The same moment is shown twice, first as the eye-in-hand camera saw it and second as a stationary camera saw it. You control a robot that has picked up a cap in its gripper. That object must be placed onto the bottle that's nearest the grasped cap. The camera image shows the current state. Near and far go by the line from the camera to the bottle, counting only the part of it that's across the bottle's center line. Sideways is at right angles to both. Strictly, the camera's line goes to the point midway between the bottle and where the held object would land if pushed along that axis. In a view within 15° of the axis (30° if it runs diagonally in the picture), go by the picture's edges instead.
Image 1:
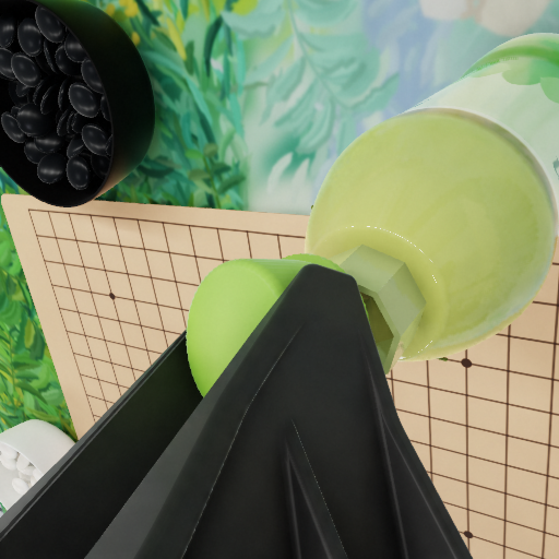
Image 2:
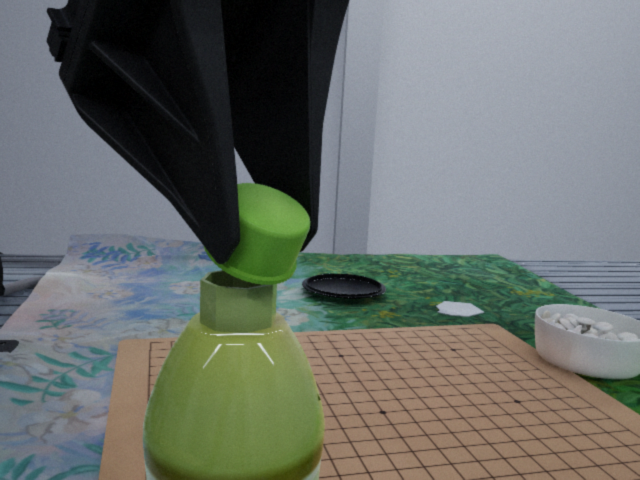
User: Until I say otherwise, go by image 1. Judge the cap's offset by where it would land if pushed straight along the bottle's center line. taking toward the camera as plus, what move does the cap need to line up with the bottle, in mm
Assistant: -1 mm
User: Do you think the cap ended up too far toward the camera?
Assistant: Yes
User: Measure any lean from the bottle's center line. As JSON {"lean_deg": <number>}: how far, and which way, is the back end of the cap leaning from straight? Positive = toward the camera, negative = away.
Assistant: {"lean_deg": 8.8}
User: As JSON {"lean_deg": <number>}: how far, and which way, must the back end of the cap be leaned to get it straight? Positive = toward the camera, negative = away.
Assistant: {"lean_deg": -8.8}
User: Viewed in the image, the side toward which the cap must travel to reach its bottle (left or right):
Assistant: Right
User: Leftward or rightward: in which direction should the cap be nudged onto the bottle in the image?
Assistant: Rightward
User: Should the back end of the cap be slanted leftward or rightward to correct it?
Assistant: It should be slanted rightward.
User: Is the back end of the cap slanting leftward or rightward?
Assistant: It slants leftward.
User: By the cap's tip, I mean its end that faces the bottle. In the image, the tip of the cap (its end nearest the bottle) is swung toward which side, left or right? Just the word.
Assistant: right
